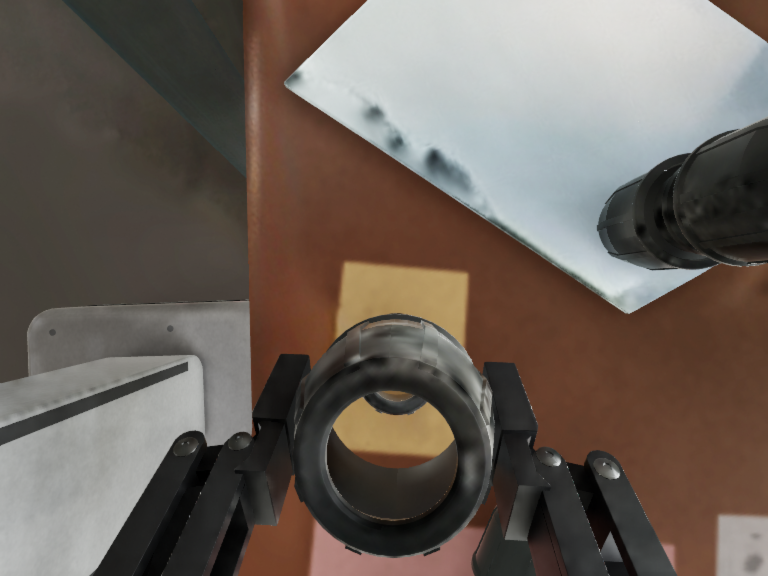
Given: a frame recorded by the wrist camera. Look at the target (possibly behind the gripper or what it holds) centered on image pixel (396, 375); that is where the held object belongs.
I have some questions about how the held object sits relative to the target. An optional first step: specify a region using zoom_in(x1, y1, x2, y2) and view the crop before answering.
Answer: zoom_in(250, 240, 550, 540)
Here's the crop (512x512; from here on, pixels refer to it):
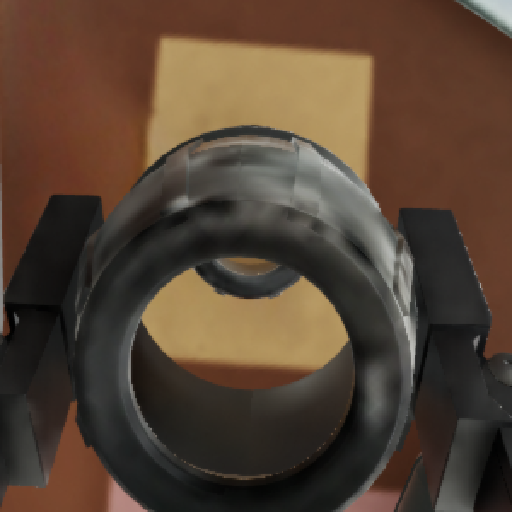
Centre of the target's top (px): (250, 230)
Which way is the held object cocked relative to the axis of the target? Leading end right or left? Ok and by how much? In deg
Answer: Right, 1 degree
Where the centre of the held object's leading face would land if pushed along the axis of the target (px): (249, 207)
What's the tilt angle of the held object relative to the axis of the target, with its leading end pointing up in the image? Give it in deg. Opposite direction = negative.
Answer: -2
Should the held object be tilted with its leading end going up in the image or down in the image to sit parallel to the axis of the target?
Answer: Up
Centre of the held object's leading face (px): (249, 267)
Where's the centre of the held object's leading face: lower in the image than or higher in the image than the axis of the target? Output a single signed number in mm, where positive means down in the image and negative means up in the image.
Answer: -5.7
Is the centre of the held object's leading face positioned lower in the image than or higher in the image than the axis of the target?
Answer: Higher
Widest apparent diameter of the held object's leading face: 286 px
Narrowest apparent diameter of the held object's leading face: 279 px
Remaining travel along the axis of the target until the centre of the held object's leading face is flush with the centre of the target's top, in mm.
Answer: Unclear from nearly end-on: about 53 to 72 mm. A look from the side would help.
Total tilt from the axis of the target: 2 degrees
